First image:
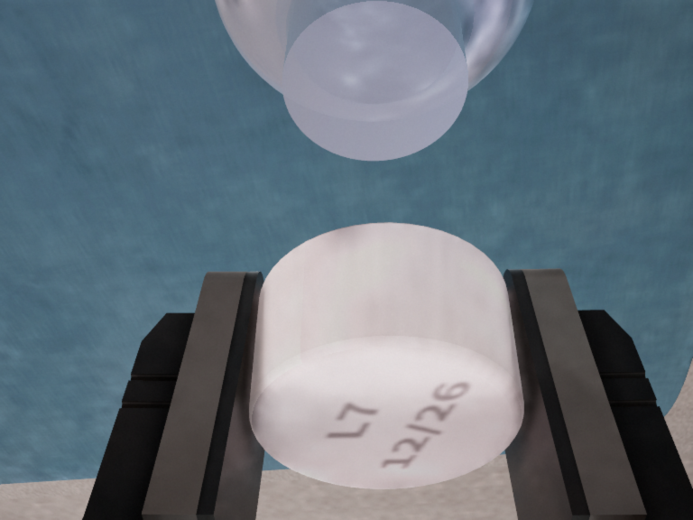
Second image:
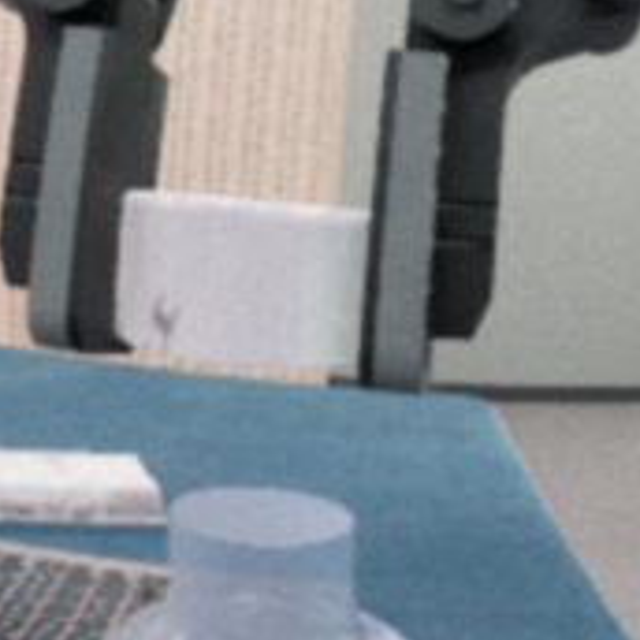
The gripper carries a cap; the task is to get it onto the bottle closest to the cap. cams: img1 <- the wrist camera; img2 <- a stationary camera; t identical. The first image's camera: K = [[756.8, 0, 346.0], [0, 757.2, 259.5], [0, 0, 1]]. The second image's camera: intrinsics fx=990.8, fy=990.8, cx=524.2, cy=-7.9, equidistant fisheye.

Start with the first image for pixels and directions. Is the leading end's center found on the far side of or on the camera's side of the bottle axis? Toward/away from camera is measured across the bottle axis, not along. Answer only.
far side

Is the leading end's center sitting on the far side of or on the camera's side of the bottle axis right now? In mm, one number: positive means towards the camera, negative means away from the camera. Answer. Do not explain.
-15.6

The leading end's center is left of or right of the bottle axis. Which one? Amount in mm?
right, 0.3 mm

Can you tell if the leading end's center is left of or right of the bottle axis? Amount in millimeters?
right, 0.3 mm

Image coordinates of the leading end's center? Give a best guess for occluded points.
[382, 310]

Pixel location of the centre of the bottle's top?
[375, 88]

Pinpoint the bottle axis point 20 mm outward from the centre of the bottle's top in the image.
[377, 181]

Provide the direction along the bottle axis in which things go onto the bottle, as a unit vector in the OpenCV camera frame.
[0.01, -0.72, 0.69]

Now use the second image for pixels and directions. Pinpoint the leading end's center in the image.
[245, 342]

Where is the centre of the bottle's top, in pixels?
[261, 514]

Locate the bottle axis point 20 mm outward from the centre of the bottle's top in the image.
[266, 379]

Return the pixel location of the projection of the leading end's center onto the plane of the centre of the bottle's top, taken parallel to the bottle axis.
[240, 550]

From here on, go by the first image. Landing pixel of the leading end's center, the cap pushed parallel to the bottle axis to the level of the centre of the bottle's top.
[379, 174]

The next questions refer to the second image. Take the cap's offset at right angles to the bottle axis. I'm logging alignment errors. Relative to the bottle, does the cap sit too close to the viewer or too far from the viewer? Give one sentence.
It sits too close to the viewer.

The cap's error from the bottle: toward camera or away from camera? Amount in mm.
Toward camera, 15.4 mm.
